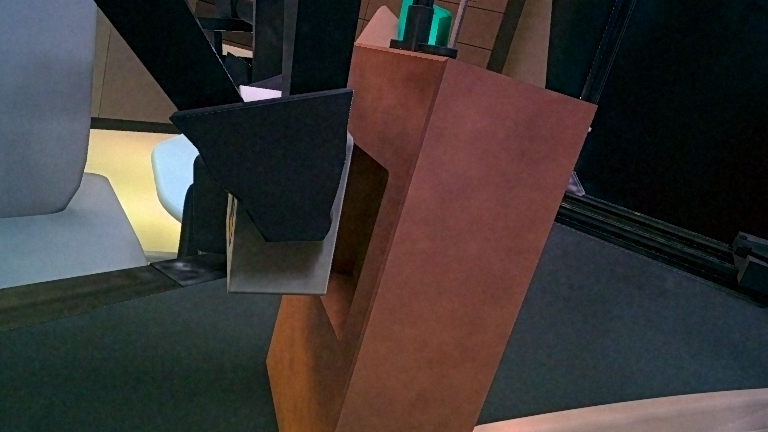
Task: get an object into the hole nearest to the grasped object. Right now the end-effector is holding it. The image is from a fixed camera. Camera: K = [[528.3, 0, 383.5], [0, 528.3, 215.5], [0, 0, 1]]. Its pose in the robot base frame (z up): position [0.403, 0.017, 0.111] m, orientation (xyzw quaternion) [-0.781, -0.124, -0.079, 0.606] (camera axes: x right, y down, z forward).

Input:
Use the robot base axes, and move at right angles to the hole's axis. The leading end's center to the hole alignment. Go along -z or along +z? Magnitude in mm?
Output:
6.6 mm -z
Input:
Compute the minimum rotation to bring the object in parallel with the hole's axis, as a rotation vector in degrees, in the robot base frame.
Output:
[-3, 6, 1]
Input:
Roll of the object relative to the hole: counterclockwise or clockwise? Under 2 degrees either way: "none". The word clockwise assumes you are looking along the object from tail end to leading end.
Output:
clockwise
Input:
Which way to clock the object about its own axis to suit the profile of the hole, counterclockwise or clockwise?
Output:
counterclockwise
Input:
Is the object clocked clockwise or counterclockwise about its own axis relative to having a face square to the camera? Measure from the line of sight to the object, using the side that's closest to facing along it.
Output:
clockwise
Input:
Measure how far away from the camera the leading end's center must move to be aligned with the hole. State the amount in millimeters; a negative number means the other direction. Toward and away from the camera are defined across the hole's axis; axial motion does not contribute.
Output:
-4.8
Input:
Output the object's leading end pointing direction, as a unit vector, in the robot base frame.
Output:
[0.91, 0.39, 0.11]
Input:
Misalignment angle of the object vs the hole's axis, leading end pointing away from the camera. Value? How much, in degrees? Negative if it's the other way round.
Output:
-3.2
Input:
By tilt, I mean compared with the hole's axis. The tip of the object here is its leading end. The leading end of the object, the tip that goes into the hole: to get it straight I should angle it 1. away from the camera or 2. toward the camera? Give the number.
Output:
1
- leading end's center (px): [326, 190]
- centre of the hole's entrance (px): [341, 228]
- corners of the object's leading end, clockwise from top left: [325, 96], [356, 139], [327, 298], [304, 225]
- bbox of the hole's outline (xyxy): [307, 133, 390, 344]
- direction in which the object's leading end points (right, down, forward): [0.94, 0.07, 0.32]
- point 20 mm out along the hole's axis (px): [257, 214]
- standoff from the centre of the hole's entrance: 4.1 mm
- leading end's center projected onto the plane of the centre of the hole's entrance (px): [342, 193]
